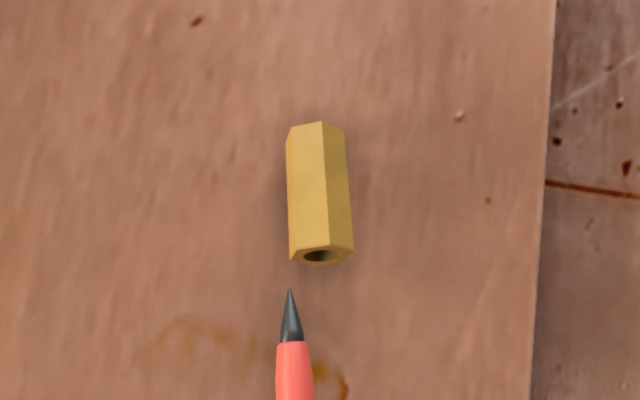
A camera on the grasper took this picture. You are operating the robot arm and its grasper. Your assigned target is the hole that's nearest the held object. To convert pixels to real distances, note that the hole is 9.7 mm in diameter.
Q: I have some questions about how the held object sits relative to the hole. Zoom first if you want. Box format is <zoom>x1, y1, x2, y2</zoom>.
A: <zoom>190, 180, 410, 400</zoom>
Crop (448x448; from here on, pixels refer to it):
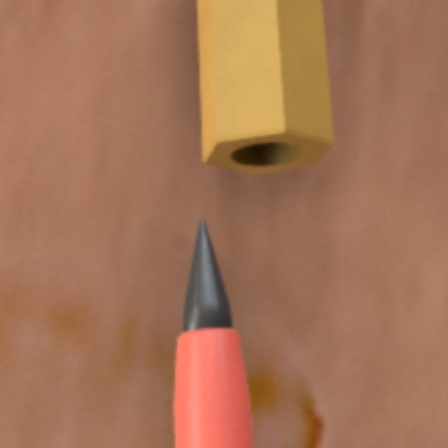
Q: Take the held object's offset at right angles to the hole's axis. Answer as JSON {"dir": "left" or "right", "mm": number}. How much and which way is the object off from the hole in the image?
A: {"dir": "left", "mm": 8.7}
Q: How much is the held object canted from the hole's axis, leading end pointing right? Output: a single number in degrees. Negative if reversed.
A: -1
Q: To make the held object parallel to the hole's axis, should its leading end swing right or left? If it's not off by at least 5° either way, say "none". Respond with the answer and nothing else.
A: none
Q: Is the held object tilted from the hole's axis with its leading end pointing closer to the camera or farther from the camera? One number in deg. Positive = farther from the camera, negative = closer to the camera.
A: 0
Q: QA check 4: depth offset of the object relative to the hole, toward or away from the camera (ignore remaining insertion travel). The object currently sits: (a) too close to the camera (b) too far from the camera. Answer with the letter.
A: a
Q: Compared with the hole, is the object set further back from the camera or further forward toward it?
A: Further forward
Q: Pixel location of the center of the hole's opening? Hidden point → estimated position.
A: (267, 154)
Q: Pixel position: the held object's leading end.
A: (201, 221)
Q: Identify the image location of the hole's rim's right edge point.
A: (305, 152)
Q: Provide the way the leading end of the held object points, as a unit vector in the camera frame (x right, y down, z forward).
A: [-0.08, -0.92, 0.39]
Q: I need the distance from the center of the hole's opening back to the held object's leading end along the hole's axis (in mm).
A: 9.4 mm
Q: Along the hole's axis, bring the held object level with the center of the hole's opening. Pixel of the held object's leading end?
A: (199, 148)
